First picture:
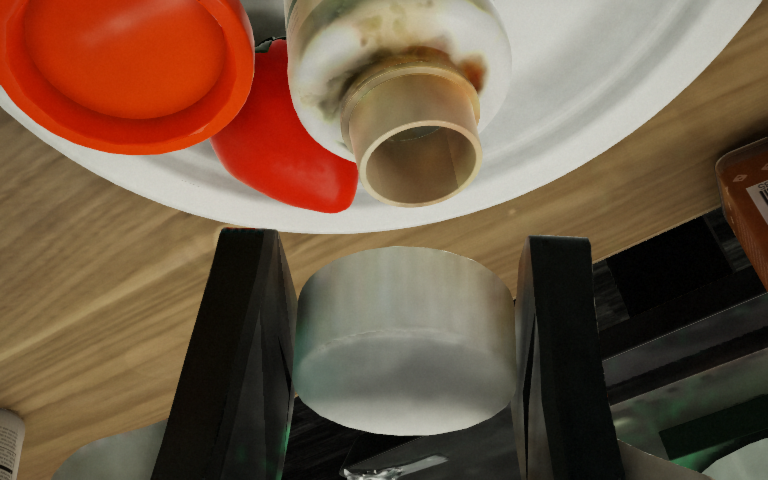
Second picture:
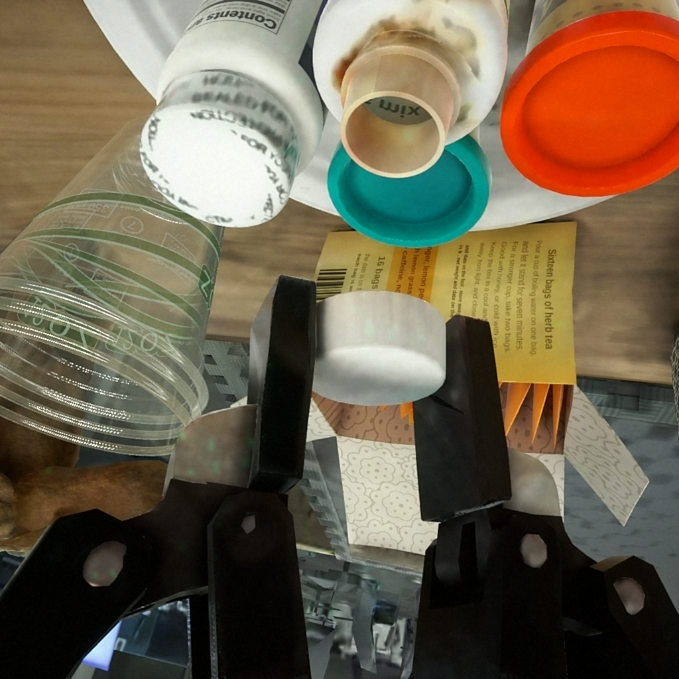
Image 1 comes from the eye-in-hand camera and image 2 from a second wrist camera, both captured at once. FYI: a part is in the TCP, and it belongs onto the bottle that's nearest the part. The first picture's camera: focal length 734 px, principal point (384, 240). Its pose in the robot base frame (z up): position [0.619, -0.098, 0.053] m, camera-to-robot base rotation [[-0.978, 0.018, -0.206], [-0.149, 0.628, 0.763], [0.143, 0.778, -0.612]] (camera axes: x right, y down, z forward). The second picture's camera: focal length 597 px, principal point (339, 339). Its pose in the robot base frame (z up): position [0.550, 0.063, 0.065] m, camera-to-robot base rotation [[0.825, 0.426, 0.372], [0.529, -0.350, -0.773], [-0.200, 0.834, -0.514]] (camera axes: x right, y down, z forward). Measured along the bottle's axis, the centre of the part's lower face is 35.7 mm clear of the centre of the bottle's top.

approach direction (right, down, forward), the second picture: [0.20, -0.83, 0.51]
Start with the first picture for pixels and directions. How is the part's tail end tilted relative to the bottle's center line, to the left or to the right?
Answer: left
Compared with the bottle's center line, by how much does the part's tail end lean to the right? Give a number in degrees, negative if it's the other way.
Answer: -10
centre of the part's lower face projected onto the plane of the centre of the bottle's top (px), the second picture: (400, 194)
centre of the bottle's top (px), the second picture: (391, 138)
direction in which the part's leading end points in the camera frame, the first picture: [0.04, -0.78, 0.62]
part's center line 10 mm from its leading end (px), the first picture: (404, 380)
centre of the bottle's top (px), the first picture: (421, 167)
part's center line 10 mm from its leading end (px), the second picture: (372, 374)
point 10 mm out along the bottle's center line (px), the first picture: (432, 211)
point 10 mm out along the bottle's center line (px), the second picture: (383, 172)
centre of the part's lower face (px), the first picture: (405, 309)
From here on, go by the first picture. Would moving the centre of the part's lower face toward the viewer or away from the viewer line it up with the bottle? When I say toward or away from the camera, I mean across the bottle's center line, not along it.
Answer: away
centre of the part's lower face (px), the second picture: (373, 326)
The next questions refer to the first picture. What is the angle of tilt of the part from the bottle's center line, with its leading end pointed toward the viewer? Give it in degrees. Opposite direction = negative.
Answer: -2
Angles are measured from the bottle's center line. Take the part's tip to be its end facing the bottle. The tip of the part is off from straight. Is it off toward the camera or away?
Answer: away
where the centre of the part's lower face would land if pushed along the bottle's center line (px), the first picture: (368, 119)
